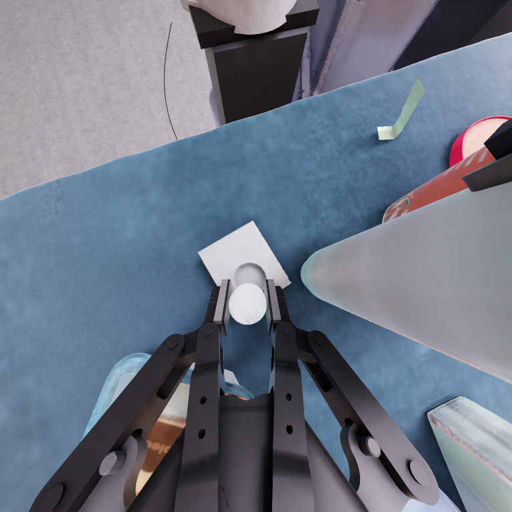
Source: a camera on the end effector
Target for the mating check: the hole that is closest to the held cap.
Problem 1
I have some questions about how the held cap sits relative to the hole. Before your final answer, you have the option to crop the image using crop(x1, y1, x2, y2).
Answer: crop(170, 250, 290, 370)
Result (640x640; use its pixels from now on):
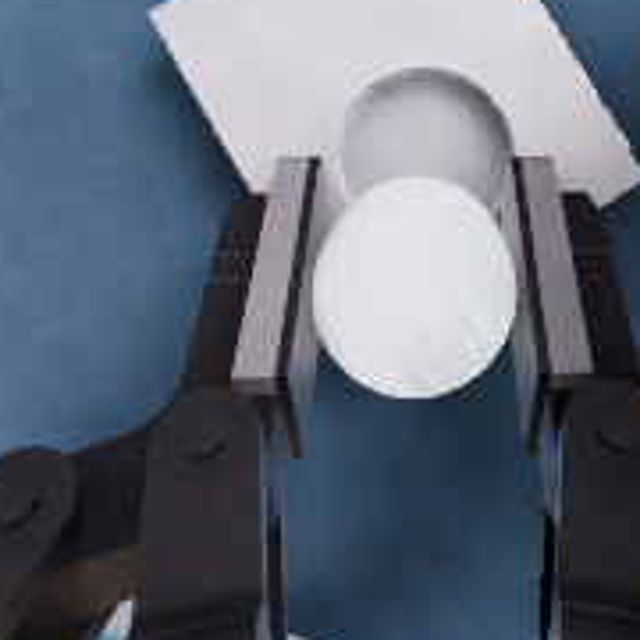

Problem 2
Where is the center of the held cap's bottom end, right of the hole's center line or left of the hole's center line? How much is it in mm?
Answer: 1.2 mm left

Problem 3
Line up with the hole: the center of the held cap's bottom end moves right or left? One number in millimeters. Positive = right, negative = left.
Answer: 1.2

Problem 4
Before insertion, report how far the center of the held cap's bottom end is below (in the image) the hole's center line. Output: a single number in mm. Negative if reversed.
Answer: 17.7

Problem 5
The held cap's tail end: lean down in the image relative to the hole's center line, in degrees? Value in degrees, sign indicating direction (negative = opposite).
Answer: 0

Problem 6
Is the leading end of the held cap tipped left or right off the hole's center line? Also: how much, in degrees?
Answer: 1° left

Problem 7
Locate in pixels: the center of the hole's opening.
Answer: (424, 157)

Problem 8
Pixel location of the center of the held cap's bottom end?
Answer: (415, 270)

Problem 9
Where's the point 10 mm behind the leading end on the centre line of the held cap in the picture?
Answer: (415, 283)

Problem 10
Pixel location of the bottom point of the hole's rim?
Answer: (424, 250)

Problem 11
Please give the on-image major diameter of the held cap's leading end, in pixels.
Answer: 190

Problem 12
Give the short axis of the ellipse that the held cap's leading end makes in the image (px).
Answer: 183

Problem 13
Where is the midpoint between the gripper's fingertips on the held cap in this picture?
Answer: (415, 224)

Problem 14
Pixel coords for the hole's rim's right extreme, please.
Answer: (515, 157)

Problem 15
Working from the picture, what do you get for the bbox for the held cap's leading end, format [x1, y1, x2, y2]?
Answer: [322, 176, 507, 365]

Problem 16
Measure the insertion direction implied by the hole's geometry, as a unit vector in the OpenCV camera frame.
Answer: [-0.03, 0.10, 0.99]

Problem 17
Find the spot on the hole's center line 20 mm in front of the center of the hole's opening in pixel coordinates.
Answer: (422, 164)

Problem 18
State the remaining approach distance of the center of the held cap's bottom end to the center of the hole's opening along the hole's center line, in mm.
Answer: Unclear when looking along the axis: roughly 9 to 25 mm. A side view would help.

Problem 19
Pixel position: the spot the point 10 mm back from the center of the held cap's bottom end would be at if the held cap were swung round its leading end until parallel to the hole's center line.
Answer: (414, 283)

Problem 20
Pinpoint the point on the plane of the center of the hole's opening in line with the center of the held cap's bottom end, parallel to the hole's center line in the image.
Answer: (417, 255)
